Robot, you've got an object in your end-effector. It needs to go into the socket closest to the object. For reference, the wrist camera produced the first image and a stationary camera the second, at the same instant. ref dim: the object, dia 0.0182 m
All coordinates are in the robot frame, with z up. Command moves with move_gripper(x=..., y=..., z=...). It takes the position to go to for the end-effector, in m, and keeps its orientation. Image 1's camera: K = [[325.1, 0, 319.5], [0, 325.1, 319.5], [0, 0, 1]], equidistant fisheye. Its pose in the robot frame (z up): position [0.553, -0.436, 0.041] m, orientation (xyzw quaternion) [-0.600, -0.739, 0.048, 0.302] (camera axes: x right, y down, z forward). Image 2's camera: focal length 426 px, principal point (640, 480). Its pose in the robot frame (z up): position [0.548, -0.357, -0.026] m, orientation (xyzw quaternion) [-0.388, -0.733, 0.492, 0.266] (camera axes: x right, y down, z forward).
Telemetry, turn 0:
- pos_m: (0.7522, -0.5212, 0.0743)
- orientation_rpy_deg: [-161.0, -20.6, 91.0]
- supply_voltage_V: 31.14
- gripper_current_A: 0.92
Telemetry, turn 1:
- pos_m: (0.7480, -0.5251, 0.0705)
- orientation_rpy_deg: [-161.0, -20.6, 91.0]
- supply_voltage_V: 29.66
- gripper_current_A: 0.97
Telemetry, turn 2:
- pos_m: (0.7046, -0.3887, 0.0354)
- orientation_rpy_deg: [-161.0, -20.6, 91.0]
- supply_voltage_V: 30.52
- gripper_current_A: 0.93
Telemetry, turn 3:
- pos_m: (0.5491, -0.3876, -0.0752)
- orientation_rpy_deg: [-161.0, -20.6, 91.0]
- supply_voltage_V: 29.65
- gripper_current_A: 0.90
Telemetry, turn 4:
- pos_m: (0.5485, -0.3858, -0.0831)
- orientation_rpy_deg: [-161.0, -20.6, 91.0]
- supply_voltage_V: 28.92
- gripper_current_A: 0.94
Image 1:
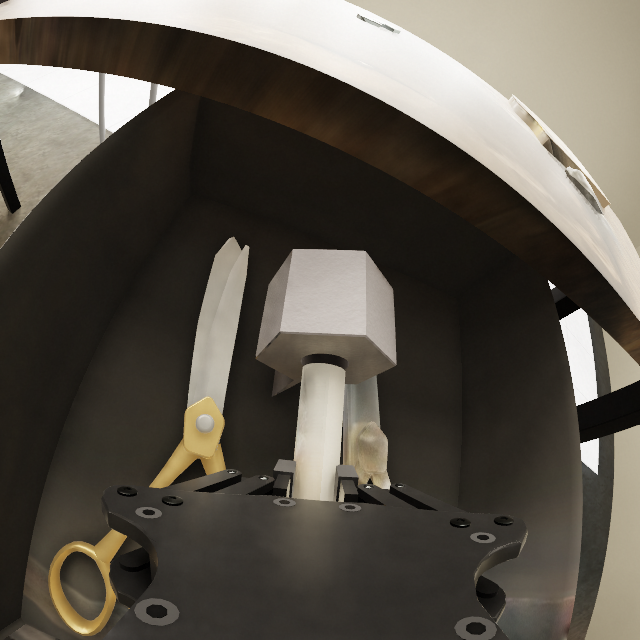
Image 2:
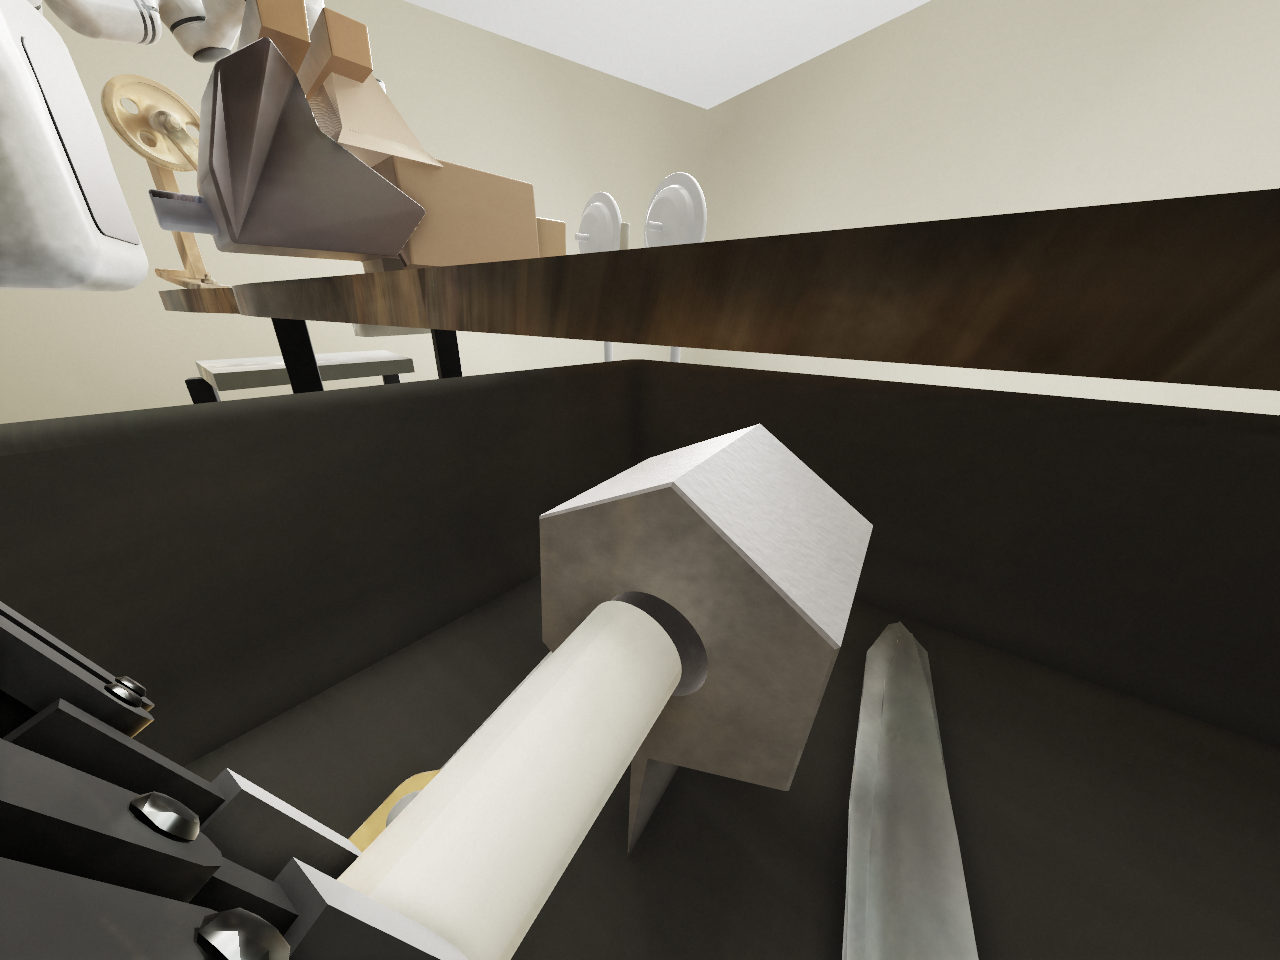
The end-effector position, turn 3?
(0.5491, -0.3876, -0.0752)
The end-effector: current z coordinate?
-0.0831
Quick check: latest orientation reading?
[-161.0, -20.6, 91.0]
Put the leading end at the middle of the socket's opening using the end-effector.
move_gripper(x=0.5445, y=-0.3848, z=-0.0853)
